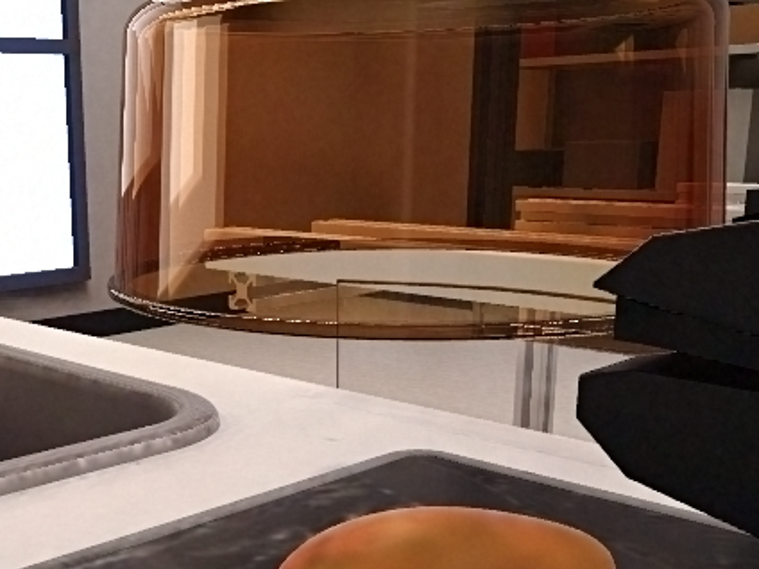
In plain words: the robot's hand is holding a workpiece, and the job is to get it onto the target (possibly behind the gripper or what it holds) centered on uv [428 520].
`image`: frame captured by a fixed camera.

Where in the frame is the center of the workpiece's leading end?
(404,283)
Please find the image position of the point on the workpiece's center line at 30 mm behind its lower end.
(410,63)
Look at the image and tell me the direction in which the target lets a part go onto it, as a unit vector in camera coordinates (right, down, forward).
[0.02, 0.96, 0.26]
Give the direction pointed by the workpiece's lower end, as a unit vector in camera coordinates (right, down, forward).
[0.03, 0.96, 0.27]
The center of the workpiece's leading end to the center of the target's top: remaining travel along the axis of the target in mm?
34 mm
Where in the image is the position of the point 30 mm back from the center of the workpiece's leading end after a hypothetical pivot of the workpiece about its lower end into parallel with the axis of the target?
(410,63)
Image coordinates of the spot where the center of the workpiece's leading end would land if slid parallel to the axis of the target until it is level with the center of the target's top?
(397,505)
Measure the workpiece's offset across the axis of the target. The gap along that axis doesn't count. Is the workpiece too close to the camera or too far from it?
Too far
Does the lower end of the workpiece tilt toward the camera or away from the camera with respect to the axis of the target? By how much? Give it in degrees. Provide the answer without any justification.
Away, 1 degree
